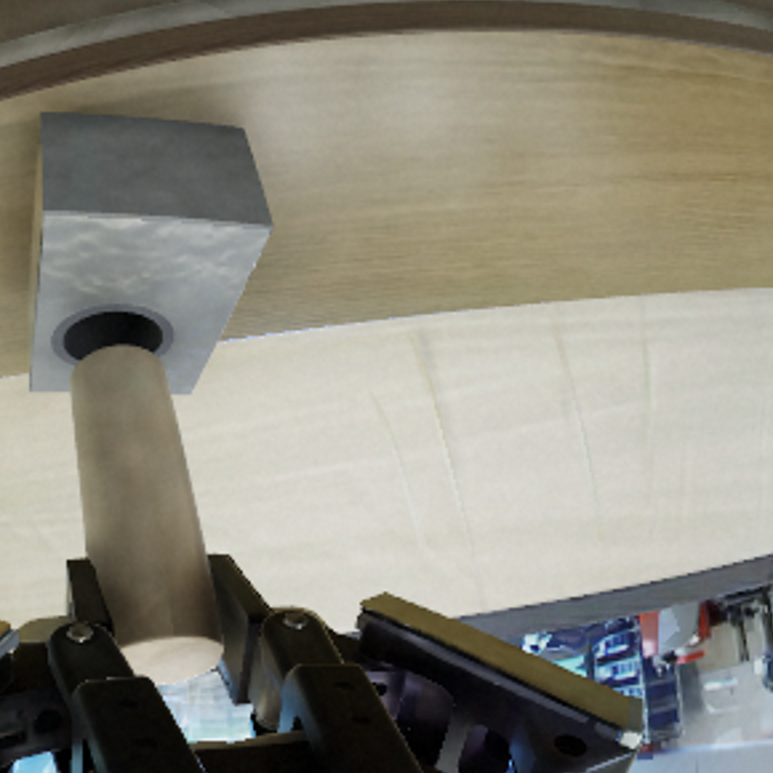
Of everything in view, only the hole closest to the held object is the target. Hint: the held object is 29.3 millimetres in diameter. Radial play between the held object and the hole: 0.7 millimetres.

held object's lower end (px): [117, 380]
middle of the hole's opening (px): [112, 340]
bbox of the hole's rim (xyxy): [62, 311, 162, 366]
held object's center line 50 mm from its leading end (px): [140, 518]
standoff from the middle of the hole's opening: 12.7 mm
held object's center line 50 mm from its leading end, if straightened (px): [129, 541]
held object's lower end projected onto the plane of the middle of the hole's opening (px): [114, 344]
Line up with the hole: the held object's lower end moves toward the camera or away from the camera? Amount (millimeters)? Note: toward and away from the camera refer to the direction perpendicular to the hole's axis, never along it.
toward, 2.5 mm
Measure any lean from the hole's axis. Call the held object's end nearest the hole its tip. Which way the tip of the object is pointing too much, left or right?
It points too much to the left.
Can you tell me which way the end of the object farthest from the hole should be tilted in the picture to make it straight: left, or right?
Left
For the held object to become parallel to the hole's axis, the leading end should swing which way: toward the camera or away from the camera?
toward
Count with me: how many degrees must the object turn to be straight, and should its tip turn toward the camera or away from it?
16 degrees, toward the camera.
